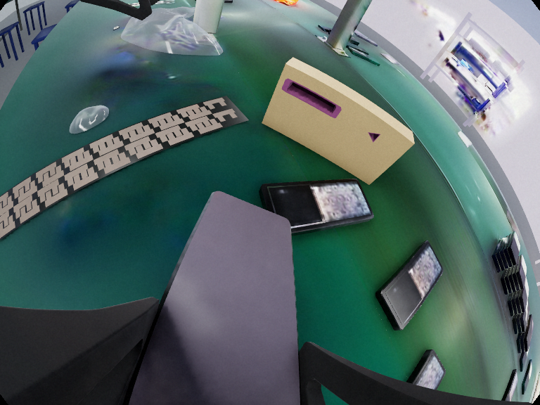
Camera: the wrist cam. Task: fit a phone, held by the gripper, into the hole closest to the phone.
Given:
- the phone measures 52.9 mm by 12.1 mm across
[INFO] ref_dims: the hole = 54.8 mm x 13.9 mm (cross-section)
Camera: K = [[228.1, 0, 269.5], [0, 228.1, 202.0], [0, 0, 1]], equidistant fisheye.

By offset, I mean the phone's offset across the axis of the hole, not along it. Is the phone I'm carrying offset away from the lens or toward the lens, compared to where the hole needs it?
It's offset away from the lens.
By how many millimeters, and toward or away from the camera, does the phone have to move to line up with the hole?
7 mm toward the camera.
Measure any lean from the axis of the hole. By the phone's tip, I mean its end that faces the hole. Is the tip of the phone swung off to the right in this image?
No.
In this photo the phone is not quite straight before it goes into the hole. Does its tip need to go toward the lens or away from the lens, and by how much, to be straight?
Toward the lens, 29°
